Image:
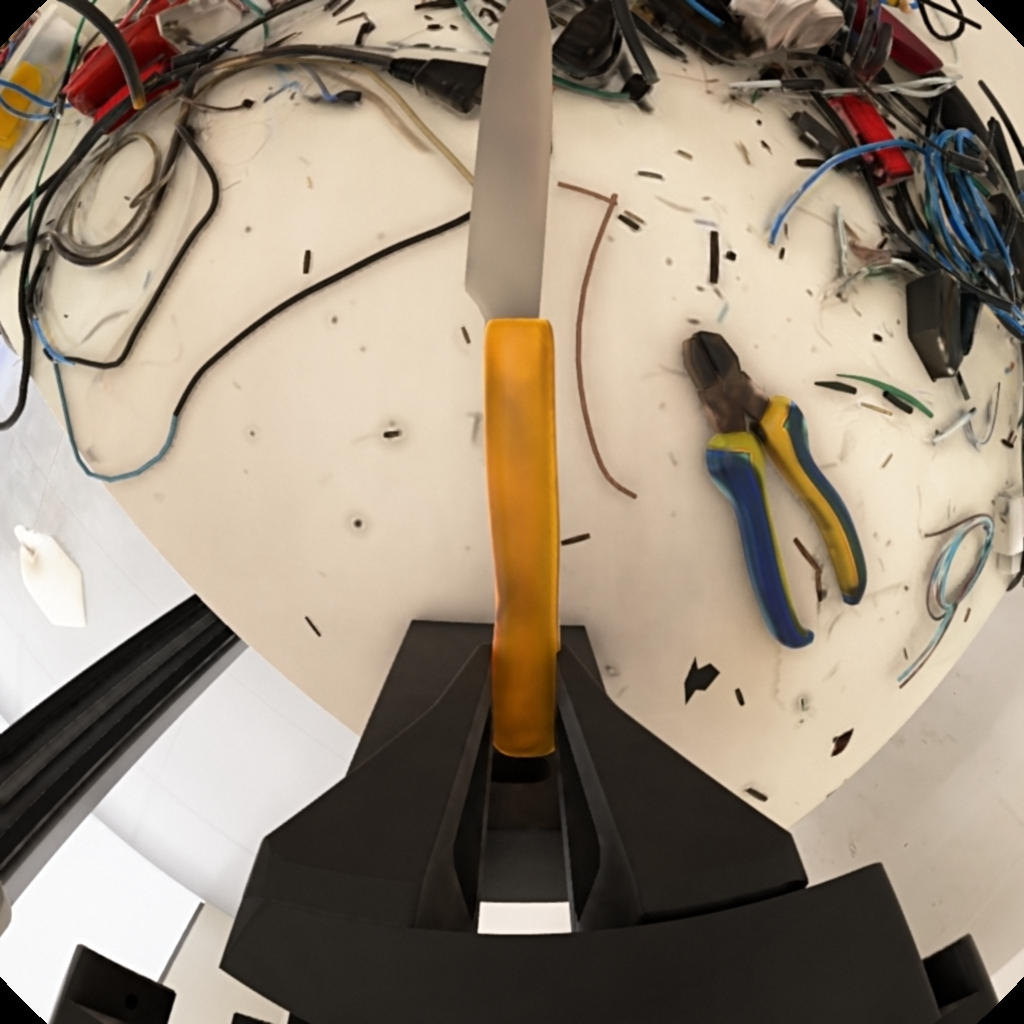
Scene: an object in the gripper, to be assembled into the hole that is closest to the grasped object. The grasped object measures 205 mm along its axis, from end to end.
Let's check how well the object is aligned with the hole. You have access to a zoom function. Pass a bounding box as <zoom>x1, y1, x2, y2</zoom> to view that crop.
<zoom>390, 550, 700, 860</zoom>
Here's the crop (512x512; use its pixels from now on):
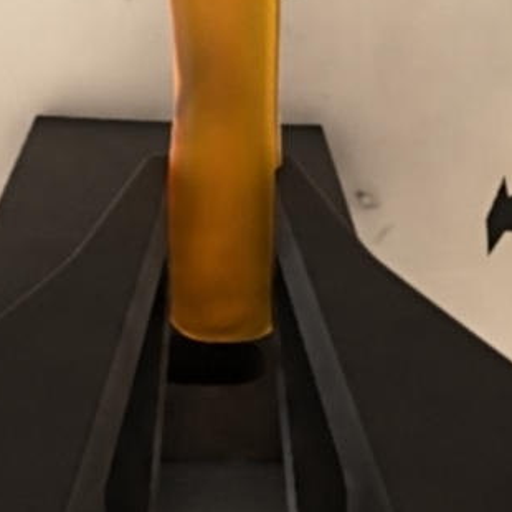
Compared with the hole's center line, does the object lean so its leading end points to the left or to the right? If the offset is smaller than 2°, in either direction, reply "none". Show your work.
Leading end at (224, 330)
50 mm back along its center line: (222, 37)
If it were straight, that would be at (243, 36)
The difference has a component of 20.4 px to the left
At about 7.67 px/mm, that's 20.4 / 7.67 = 2.7 mm
Its tail end leans asin(2.7 / 50) = 3° that way, so its leading end points to the right
Answer: right
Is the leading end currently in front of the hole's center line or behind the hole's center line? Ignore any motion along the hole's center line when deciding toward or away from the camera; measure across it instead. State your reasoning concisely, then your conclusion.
Leading end at (224, 330), hole at (203, 359)
Gap along the axis ≈ 4.8 mm
Pushed straight in, it lands at (223, 351)
Its miss has a component of 8.6 px away from the viewer
Scale that way ≈ 4.1 px/mm
Offset = 8.6 / 4.1 = 2.1 mm
Answer: behind
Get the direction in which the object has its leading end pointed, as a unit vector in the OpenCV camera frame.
[0.02, 0.97, 0.22]
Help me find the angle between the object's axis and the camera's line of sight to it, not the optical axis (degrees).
48
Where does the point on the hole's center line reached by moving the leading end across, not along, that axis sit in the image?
(204, 338)
